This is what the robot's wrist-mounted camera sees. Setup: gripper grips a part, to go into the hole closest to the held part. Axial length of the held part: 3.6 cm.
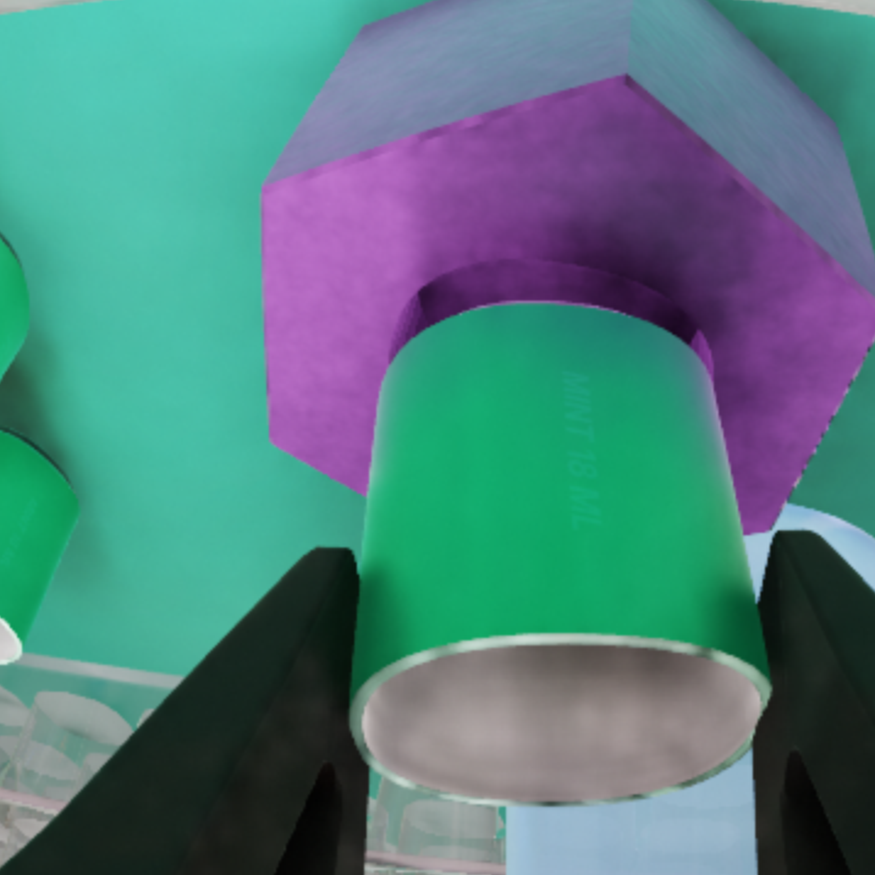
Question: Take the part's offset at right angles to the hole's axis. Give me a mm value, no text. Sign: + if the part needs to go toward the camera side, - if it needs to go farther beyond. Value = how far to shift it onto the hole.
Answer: -1.6
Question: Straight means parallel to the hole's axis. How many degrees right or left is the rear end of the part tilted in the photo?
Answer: 7° right.
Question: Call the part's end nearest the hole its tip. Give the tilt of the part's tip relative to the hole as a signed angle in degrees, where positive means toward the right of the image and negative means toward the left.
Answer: -7°
